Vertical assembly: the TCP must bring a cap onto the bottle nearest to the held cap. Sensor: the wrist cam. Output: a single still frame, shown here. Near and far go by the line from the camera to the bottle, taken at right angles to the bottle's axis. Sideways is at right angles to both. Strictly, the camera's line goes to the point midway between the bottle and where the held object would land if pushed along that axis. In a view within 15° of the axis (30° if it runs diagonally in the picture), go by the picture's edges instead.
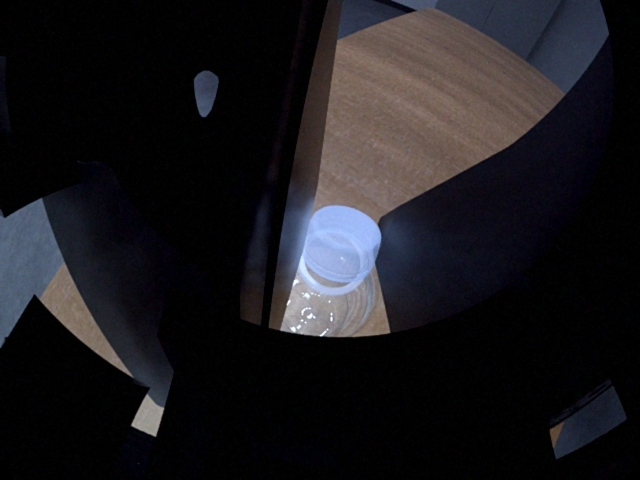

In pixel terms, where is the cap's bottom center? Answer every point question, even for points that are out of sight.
[337, 253]
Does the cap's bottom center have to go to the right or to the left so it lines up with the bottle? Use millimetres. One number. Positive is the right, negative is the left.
-0.7
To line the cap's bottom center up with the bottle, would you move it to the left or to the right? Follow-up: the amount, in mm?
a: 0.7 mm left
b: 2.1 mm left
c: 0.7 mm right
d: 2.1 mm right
a
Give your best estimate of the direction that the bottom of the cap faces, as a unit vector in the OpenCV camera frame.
[-0.21, 0.74, 0.64]
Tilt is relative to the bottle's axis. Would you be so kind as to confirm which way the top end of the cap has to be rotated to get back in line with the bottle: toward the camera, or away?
Toward
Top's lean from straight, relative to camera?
26° away from the camera.
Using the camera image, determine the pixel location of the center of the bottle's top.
[333, 259]
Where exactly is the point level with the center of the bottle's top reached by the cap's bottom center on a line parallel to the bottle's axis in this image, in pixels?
[334, 260]
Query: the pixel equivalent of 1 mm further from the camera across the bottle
2.3
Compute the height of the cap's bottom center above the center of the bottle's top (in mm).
7.9 mm
